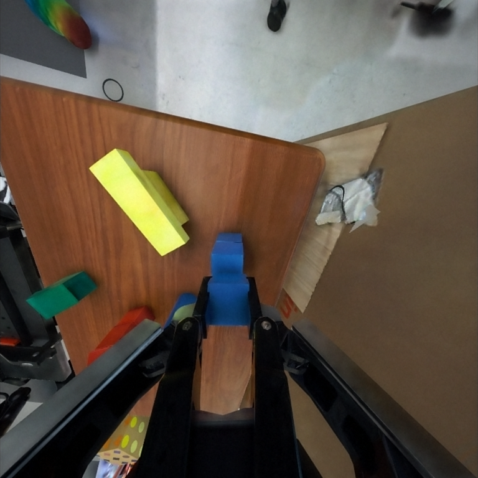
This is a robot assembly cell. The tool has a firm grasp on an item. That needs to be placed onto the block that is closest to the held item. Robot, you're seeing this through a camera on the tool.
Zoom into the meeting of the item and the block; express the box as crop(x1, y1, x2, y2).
crop(190, 240, 300, 350)
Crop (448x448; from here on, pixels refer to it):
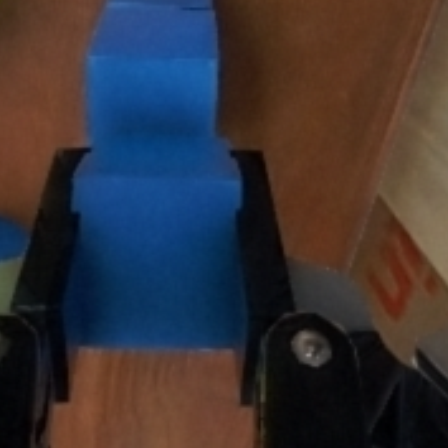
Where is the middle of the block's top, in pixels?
[150, 173]
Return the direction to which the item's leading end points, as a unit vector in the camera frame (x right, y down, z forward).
[-0.04, 0.00, 1.00]
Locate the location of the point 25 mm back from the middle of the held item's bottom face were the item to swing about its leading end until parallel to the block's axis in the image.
[153, 300]
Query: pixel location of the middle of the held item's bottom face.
[160, 203]
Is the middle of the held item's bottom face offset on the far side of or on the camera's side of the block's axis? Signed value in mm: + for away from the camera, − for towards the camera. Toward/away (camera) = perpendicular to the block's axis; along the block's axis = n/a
-0.9
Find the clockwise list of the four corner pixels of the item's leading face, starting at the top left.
[96, 134], [229, 136], [225, 272], [92, 270]
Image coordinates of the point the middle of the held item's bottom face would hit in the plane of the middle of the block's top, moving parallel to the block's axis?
[163, 171]
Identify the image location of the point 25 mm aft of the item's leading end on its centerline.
[157, 254]
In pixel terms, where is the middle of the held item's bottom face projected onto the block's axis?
[146, 205]
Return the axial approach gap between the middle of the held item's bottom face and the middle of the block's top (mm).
10.8 mm
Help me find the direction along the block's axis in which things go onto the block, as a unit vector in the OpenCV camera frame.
[-0.01, -0.36, 0.93]
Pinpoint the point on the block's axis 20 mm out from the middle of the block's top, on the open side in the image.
[143, 237]
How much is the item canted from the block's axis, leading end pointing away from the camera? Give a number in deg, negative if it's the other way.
21
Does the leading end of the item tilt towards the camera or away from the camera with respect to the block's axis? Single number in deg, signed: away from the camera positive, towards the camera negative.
21
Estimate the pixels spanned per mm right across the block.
4.3
